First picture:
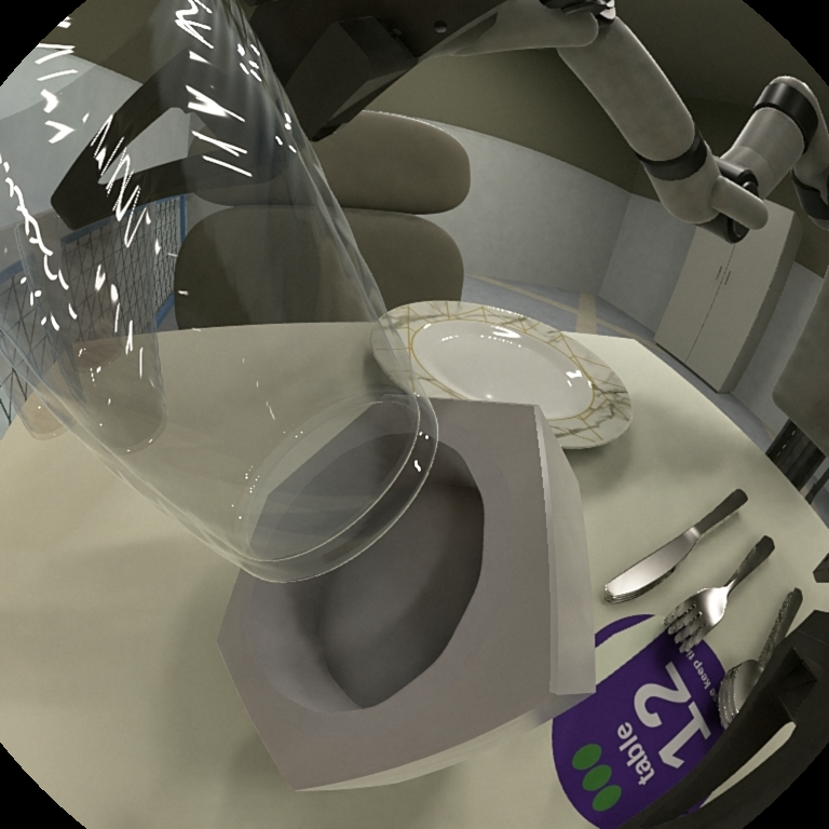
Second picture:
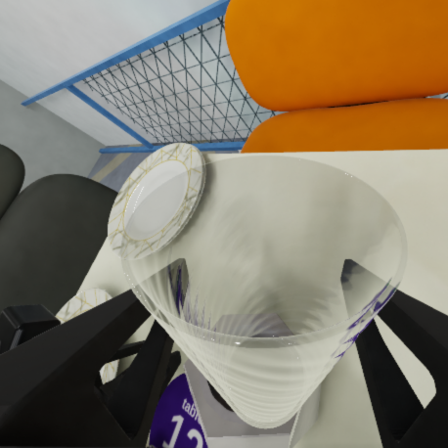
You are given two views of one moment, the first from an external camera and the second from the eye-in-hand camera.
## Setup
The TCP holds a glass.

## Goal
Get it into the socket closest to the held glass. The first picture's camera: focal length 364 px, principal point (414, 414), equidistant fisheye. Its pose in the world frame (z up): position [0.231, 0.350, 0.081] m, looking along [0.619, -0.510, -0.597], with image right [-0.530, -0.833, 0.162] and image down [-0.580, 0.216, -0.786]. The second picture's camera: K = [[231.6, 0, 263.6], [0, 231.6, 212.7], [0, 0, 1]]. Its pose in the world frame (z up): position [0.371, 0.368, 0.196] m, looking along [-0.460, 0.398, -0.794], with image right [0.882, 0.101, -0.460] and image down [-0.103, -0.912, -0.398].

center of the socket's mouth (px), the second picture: (249, 362)
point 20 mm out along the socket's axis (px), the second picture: (249, 346)
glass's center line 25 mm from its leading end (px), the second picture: (265, 361)
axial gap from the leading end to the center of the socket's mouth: 7.3 mm
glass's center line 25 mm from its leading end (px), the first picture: (258, 393)
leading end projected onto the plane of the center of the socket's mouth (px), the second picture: (265, 380)
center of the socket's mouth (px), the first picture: (341, 557)
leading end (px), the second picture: (265, 375)
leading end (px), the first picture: (327, 475)
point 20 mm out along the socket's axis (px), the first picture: (267, 511)
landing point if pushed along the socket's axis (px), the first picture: (348, 491)
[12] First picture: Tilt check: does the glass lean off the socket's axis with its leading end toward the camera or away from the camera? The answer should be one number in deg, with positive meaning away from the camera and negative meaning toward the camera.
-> 2
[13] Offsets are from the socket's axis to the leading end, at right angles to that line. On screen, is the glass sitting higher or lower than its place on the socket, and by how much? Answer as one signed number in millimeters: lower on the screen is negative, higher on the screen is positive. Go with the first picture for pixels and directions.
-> +13.4 mm
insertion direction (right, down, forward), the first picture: [0.57, 0.62, 0.54]
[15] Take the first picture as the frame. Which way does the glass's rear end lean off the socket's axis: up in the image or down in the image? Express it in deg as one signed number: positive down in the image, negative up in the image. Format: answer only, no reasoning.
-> -9
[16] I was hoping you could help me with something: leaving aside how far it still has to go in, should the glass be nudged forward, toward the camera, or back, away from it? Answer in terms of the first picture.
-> forward
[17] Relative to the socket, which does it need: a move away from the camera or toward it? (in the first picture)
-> toward
